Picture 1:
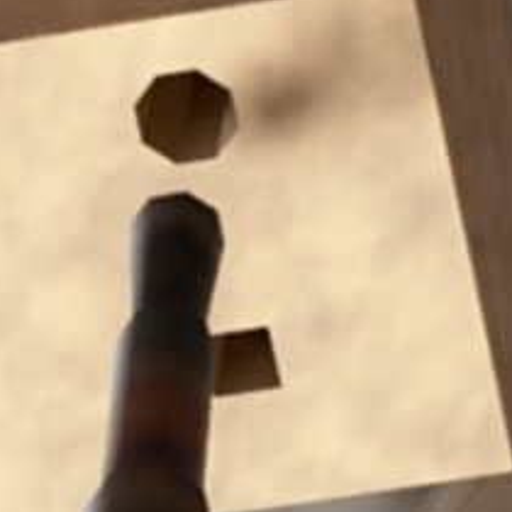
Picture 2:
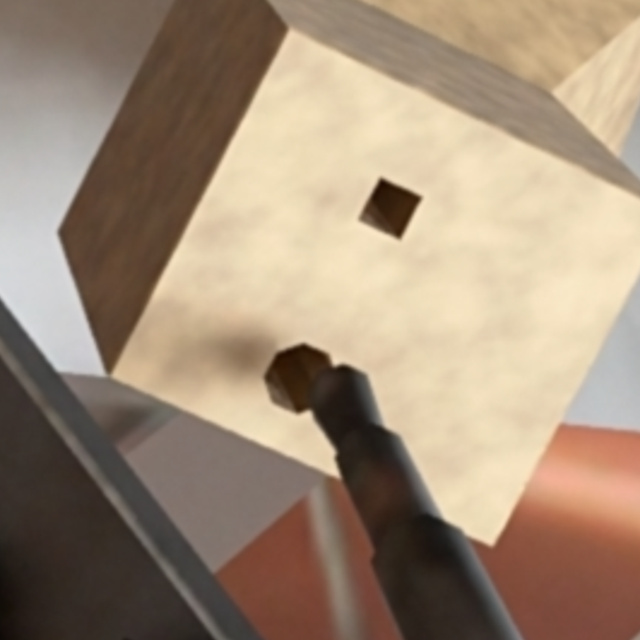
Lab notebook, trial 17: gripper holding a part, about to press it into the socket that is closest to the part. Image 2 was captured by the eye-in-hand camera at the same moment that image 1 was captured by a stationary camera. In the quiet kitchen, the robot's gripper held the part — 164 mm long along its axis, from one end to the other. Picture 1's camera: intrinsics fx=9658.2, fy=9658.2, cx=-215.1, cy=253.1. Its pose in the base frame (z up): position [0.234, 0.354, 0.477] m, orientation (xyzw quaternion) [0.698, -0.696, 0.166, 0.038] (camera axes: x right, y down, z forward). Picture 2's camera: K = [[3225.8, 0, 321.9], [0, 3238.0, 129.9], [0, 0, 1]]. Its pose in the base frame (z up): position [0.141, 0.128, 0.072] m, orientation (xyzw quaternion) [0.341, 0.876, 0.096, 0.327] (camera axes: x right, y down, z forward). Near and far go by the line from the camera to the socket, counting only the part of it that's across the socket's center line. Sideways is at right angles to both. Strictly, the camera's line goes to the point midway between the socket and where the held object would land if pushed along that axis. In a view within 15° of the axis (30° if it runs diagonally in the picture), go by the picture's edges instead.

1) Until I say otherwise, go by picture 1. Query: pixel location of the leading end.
(177, 228)
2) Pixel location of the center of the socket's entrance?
(186, 116)
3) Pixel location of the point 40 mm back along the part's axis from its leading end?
(153, 475)
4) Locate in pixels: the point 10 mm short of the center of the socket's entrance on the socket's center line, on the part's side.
(175, 174)
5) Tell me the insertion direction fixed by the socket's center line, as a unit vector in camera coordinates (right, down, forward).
[0.11, -0.42, 0.90]
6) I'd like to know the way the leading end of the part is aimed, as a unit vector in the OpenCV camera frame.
[0.08, -0.42, 0.90]
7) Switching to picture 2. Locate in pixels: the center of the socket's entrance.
(300, 378)
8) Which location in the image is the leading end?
(338, 393)
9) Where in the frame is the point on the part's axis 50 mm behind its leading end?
(428, 574)
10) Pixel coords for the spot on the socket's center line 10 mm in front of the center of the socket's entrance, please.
(317, 410)
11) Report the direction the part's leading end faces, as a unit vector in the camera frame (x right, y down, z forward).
[-0.15, -0.23, 0.96]
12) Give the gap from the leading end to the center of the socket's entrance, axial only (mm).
12.6 mm
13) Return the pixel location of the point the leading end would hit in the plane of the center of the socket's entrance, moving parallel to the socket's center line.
(316, 353)
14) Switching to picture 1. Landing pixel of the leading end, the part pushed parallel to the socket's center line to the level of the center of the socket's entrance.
(190, 155)
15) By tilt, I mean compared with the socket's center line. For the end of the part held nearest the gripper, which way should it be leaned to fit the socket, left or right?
left
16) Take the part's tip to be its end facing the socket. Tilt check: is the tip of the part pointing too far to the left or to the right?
left
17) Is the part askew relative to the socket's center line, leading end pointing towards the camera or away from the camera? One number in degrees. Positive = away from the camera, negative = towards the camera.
0
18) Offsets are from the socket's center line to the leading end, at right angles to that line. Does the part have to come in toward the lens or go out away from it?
in
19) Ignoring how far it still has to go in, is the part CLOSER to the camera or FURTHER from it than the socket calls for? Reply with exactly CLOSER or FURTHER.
FURTHER
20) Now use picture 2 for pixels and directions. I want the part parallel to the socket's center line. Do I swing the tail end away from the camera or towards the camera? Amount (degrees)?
Away, 2°
